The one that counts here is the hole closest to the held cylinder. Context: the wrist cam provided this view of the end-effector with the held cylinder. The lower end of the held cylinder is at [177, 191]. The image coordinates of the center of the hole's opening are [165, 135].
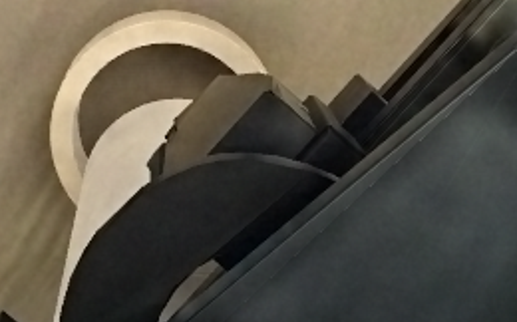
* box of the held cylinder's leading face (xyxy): [82, 98, 271, 282]
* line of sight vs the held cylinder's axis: 14°
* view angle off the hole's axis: 12°
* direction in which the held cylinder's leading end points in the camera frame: [0.00, -0.13, 0.99]
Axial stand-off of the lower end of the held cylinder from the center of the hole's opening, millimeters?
Unclear when looking along the axis: probably 18 to 45 mm. A side view would help.
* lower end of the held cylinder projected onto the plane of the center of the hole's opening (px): [177, 146]
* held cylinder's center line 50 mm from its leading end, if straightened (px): [176, 289]
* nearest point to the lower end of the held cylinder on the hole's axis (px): [164, 179]
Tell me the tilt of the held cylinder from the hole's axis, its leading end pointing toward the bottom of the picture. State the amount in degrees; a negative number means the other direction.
0
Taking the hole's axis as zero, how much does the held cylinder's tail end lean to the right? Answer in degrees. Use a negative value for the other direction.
1
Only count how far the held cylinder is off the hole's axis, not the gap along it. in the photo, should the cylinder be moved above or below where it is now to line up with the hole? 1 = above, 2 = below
1
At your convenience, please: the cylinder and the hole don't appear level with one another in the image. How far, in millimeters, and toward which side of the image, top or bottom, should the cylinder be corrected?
Toward the top, 2.0 mm
